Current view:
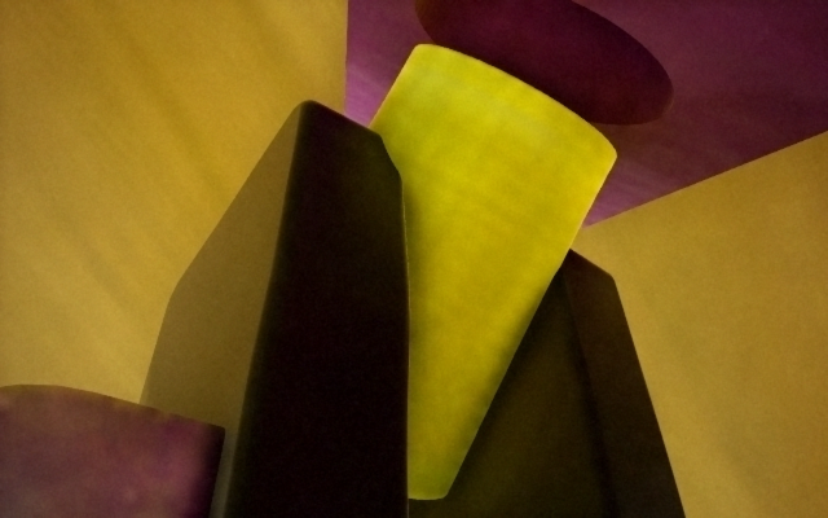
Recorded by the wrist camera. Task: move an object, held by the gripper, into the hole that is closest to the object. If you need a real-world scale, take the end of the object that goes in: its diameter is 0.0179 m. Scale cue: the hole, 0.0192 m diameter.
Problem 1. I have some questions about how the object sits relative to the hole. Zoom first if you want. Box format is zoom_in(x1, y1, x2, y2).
zoom_in(280, 0, 740, 460)
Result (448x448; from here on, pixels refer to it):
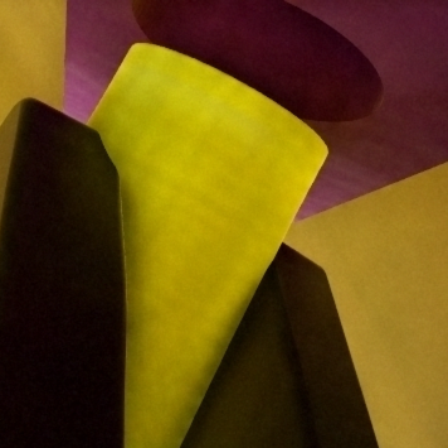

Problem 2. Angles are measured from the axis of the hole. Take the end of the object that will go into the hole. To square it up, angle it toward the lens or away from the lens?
Away from the lens

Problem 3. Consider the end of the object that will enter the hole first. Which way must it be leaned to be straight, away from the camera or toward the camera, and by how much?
Away from the camera, 9°

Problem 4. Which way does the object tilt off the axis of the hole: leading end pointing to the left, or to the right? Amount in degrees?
right, 5°

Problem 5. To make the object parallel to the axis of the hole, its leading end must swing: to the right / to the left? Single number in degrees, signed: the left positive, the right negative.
5

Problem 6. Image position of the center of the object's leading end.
(229, 100)

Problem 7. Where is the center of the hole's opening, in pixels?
(253, 56)

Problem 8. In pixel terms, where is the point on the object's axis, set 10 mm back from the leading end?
(161, 223)

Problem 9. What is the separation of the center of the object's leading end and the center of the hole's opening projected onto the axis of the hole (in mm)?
3.7 mm

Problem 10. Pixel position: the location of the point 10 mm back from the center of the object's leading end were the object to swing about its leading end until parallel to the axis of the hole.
(172, 226)

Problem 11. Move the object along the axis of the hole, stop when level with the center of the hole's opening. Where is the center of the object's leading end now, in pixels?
(249, 55)

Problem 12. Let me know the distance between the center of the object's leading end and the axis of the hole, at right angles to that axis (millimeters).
0.3 mm
